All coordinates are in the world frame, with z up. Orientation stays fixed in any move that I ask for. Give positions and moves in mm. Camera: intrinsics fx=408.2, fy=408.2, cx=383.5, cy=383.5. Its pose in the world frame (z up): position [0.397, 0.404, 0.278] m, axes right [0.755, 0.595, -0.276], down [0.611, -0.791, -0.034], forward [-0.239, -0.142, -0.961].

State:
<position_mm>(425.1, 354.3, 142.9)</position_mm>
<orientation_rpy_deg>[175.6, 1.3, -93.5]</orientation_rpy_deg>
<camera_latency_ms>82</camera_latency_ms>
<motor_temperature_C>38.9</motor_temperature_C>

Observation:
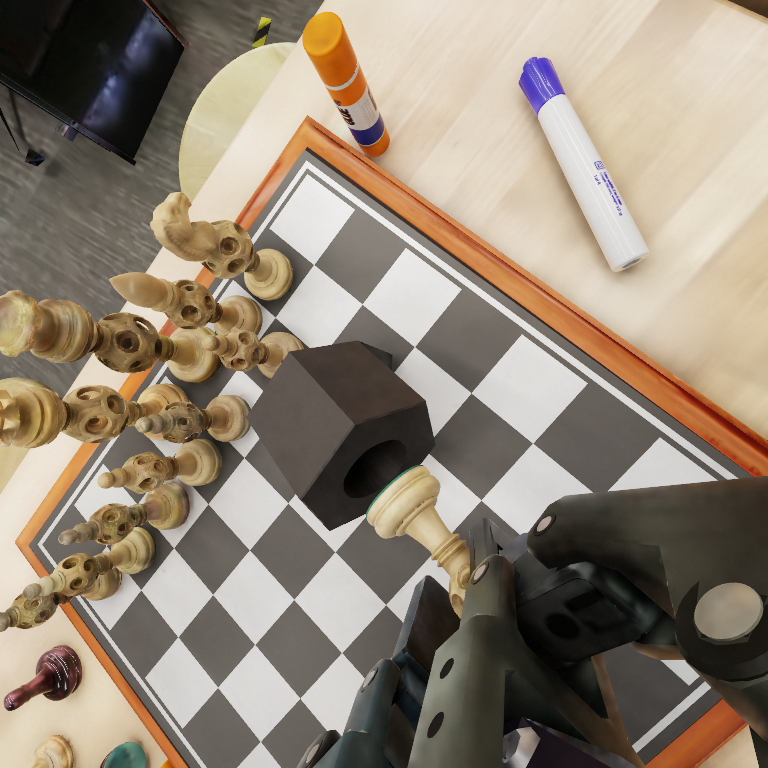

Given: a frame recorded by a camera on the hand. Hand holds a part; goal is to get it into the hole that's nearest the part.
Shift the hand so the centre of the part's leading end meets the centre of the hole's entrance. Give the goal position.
(414.5, 354.1, 137.7)
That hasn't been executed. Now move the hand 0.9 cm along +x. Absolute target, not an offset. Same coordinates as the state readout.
(434.1, 354.3, 142.9)
